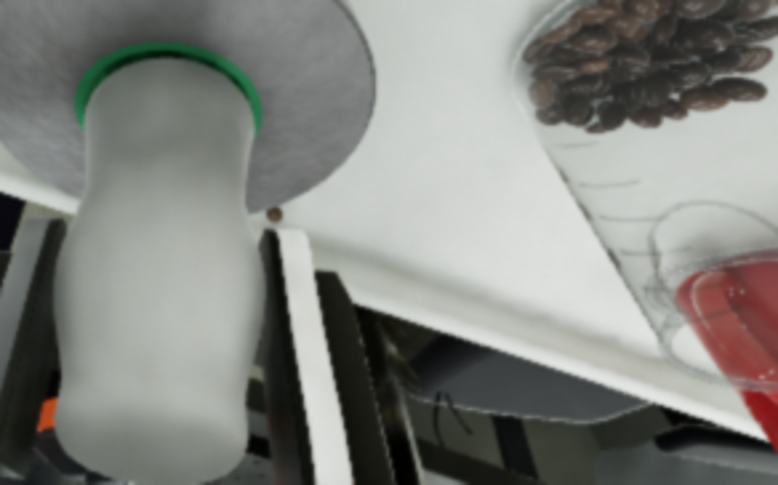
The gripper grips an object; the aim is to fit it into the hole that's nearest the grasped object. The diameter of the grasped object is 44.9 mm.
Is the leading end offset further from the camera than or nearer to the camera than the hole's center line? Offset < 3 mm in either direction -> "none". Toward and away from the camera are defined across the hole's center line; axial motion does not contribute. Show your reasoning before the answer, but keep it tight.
Leading end at [168, 128], hole at [166, 116]
Gap along the axis ≈ 3.9 mm
Pushed straight in, it lands at [169, 117]
Its miss has a component of 0.9 px further from the camera
Scale that way ≈ 2.52 px/mm
Offset = 0.9 / 2.52 = 0.4 mm
Answer: none

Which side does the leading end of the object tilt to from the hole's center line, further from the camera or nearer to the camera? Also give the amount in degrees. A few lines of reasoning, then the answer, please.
If it were straight, the object would be seen about 48° from end-on
It's seen about 41° from end-on
Its rear end leans 48 - 41 = 7° nearer to the camera, so its leading end points further from the camera
Answer: 7 degrees further

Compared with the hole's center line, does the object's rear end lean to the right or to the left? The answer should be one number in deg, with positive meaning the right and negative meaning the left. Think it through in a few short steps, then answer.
Leading end at [168, 128]
50 mm back along its center line: [156, 315]
If it were straight, that would be at [151, 332]
The difference has a component of 3.5 px to the right
At about 5.59 px/mm, that's 3.5 / 5.59 = 0.6 mm
Its rear end leans asin(0.6 / 50) = 1° that way, so its leading end points to the left
Answer: 1
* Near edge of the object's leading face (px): [174, 57]
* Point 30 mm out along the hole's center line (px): [158, 214]
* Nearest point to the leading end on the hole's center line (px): [165, 127]
